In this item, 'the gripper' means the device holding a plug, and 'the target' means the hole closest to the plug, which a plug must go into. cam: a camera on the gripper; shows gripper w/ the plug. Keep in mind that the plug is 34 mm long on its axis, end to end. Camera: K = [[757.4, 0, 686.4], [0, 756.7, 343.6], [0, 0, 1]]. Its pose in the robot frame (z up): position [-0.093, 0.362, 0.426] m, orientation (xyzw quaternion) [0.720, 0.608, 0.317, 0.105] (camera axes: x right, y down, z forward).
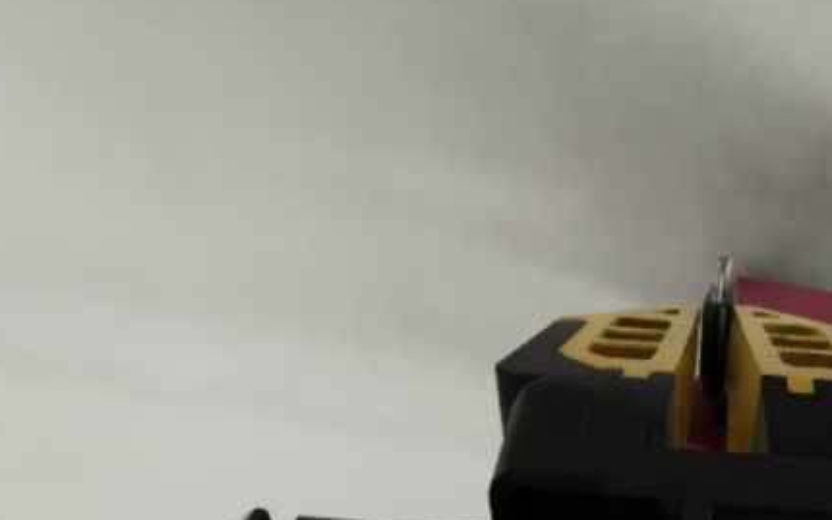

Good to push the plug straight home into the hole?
No. Shift the plug 3.5 mm right and 3.5 mm closer to the camera. Then slide it straight in.
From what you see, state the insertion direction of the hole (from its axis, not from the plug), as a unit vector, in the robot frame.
[0.99, -0.12, 0.00]
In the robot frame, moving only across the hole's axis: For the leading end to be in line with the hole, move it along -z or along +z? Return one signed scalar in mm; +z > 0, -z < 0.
4.6
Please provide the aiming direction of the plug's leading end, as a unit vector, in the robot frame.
[0.99, -0.11, -0.02]
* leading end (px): (712, 393)
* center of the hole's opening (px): (725, 409)
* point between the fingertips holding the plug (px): (716, 334)
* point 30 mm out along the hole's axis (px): (737, 296)
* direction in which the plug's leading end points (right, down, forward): [-0.05, 0.82, 0.57]
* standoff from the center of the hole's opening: 1.6 mm
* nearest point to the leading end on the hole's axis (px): (726, 403)
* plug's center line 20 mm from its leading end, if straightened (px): (718, 320)
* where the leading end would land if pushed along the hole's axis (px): (711, 398)
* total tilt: 1°
